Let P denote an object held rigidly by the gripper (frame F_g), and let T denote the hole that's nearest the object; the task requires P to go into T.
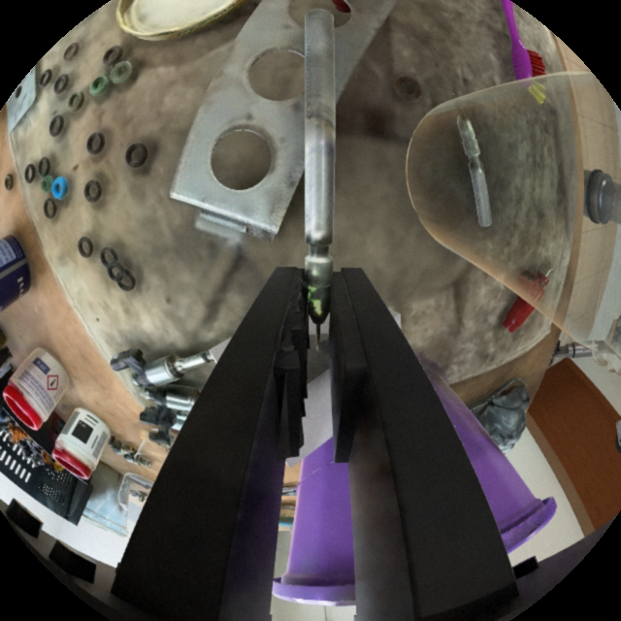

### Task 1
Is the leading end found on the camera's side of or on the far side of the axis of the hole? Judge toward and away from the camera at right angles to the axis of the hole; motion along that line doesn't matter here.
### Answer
Camera's side
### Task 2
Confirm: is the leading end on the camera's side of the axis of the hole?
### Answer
Yes
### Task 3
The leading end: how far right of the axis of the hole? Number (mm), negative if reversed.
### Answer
-3
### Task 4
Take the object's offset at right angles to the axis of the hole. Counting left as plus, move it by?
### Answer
-3 mm
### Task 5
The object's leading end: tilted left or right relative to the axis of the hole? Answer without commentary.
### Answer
Left
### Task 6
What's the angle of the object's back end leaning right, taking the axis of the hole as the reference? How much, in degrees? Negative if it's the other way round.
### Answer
12
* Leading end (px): (318, 350)
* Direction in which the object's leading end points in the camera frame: [0.00, 0.86, 0.50]
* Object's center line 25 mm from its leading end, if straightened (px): (300, 285)
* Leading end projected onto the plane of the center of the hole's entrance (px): (319, 356)
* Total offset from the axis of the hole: 6 mm
